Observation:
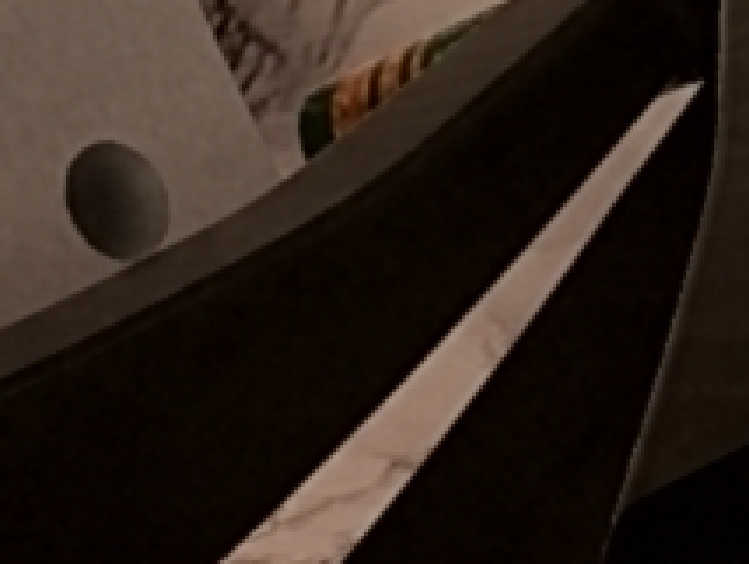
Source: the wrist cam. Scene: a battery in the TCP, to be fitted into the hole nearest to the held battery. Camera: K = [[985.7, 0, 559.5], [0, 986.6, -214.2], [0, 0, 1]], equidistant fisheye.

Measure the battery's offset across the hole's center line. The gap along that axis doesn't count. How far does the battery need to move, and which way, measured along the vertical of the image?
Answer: 2.5 mm toward the top

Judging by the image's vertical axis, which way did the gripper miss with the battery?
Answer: Down

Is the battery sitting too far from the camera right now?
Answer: Yes

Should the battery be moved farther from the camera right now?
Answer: No

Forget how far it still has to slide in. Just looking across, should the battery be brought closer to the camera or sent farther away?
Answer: closer
